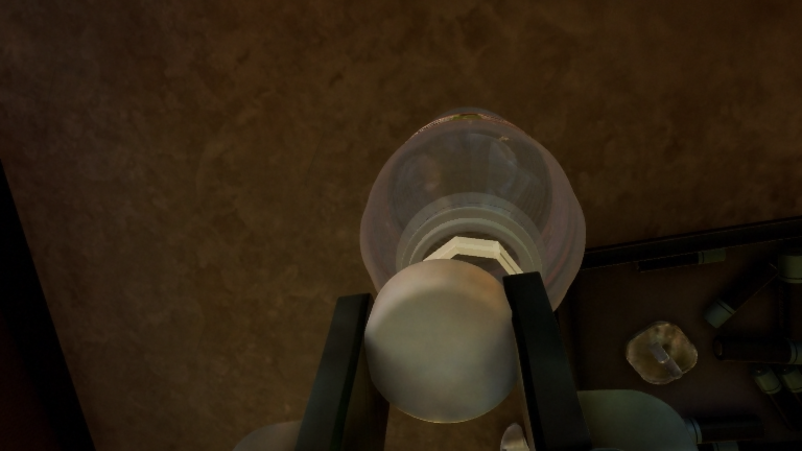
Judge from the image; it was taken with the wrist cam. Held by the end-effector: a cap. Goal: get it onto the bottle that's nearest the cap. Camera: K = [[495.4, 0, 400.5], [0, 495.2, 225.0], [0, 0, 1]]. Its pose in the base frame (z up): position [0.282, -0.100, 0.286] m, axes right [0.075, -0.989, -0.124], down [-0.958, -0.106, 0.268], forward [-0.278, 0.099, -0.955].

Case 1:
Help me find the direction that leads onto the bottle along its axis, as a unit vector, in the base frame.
[0.00, 0.00, -1.00]
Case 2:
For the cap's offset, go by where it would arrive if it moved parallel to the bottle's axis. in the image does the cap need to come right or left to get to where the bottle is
right
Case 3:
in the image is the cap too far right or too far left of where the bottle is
too far left
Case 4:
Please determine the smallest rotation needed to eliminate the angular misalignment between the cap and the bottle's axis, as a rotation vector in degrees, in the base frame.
[-1, -2, 0]
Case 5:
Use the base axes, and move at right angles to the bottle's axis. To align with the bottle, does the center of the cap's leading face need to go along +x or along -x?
+x
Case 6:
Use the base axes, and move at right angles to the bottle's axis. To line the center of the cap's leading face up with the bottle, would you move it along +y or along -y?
-y
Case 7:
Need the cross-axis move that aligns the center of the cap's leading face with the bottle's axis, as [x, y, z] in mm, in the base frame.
[3.4, -4.8, 0.0]
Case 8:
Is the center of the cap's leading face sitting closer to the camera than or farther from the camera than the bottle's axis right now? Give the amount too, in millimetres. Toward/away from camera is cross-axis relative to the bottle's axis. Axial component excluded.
3.0 mm farther
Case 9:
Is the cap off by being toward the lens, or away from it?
Away from the lens, 3.0 mm.
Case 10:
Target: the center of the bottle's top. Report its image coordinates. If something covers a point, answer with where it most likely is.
[470, 299]
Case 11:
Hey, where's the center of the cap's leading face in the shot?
[443, 328]
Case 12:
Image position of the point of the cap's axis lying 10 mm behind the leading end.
[442, 354]
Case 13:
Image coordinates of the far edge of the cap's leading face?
[441, 394]
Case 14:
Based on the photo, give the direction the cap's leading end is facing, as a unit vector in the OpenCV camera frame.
[0.10, -0.24, 0.96]
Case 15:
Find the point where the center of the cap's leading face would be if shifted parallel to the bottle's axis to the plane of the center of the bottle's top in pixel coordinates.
[445, 311]
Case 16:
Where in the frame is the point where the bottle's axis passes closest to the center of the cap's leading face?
[470, 315]
